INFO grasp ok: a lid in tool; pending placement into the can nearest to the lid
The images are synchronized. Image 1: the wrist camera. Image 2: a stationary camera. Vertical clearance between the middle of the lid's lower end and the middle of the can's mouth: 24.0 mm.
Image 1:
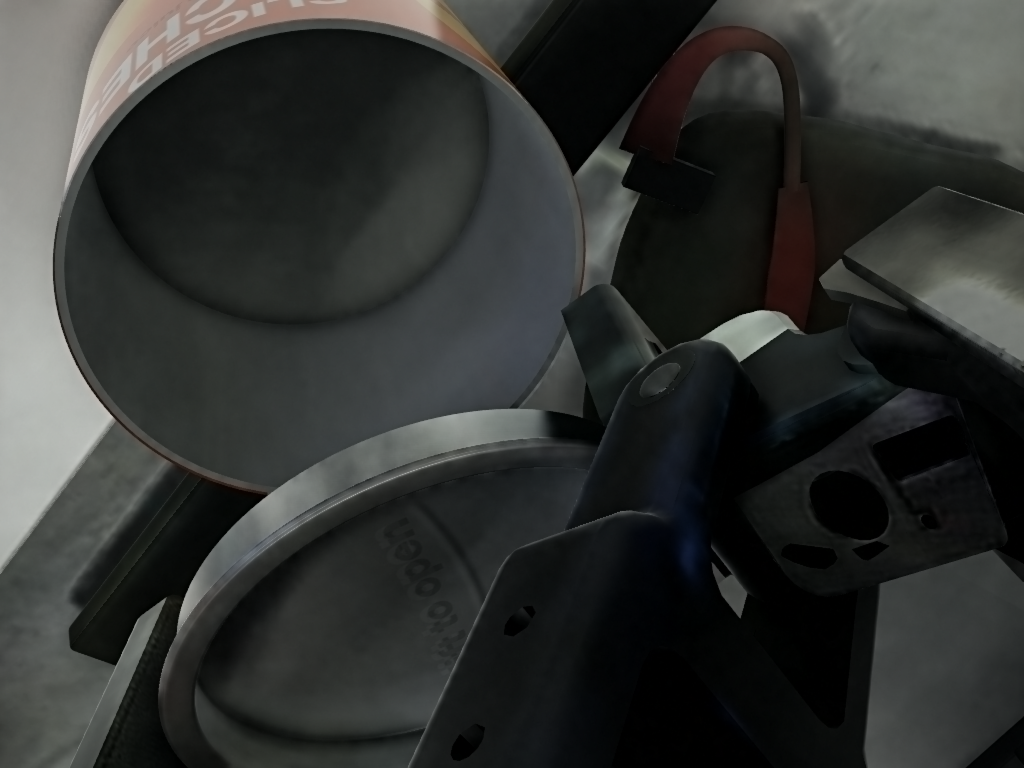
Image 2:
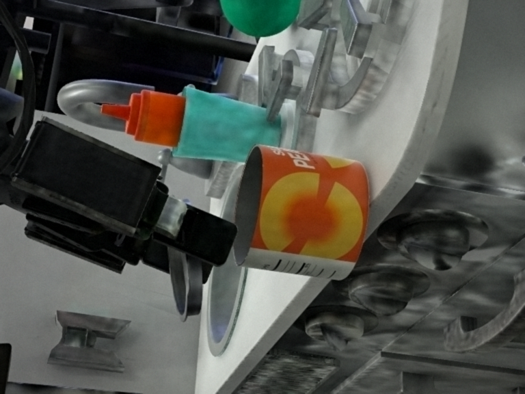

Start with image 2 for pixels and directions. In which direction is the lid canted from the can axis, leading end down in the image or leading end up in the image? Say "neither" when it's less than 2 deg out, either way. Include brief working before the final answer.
Leading end at [191, 256]
10 mm back along its center line: [172, 258]
If it were straight, that would be at [172, 253]
The difference has a component of 4.7 px down in the image
At about 1.95 px/mm, that's 4.7 / 1.95 = 2.4 mm
Its back end leans asin(2.4 / 10) = 14° that way, so its leading end points up in the image
So: Up
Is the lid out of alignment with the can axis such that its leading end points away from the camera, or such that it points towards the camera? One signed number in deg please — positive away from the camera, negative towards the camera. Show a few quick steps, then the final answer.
If it were straight, the lid would be seen about 82° from end-on
It's seen about 81° from end-on
Its back end leans 82 - 81 = 1° towards the camera, so its leading end points away from the camera
So: 1
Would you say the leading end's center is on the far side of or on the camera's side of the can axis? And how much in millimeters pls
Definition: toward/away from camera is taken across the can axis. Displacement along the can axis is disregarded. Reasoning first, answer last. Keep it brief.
Image 2: leading end at [191, 256], can at [248, 205]
Image 1: leading end at [435, 593], can at [334, 283]
Let g be the gap along the axis, d the offset away from image 2's camera, and s the offset downward in image 2
s ≈ 30.7 mm
In image 2 it looks 24.5 mm out along the axis: 0.98 g + 0.19 d - 0.01 s = 24.5
In image 1 it looks 2.4 mm across the axis (right is positive): -0.96 d + 0.27 s = 2.4
Solving: g = 24.1 mm, d = 6.1 mm
So: 6.1 mm to the far side
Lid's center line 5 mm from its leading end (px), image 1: [447, 626]
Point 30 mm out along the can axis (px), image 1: [368, 414]
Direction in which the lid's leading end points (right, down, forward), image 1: [-0.34, -0.66, 0.67]
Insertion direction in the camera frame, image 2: [0.97, 0.16, 0.20]
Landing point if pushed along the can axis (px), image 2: [236, 263]
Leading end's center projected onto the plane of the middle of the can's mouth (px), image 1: [402, 477]
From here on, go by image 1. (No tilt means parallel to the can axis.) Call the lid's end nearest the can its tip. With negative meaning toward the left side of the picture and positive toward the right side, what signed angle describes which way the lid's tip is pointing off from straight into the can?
-4°
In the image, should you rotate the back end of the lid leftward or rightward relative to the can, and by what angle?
Leftward, 4°
